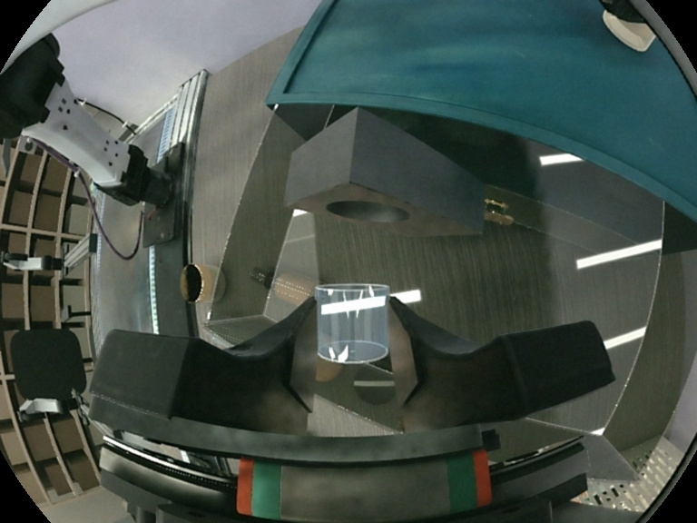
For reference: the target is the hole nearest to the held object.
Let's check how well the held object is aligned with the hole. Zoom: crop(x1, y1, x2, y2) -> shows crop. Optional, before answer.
crop(200, 120, 460, 380)
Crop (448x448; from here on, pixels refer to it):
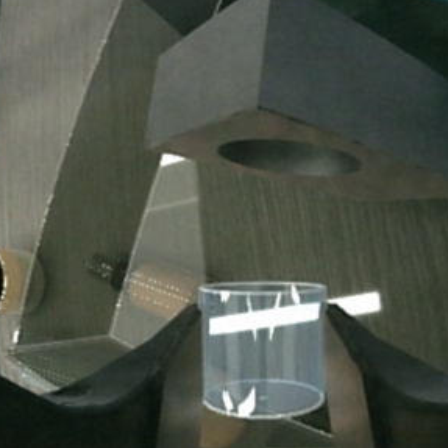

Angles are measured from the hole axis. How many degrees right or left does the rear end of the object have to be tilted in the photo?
7° left.

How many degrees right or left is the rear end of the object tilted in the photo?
7° right.

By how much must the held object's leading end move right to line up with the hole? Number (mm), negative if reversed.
4

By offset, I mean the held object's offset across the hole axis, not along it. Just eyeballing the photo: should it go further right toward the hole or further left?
It should go further right.

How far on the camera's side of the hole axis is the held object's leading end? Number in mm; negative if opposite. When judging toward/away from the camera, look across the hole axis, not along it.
-10

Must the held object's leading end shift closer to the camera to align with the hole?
yes

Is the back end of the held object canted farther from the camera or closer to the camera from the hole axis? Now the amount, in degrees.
farther, 2°
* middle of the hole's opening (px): (289, 159)
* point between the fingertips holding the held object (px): (261, 300)
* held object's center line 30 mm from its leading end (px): (262, 382)
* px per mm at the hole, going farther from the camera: 0.8
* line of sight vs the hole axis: 77°
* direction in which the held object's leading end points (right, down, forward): [0.00, -1.00, 0.01]
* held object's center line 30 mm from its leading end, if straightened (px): (251, 382)
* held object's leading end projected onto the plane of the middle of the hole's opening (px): (275, 165)
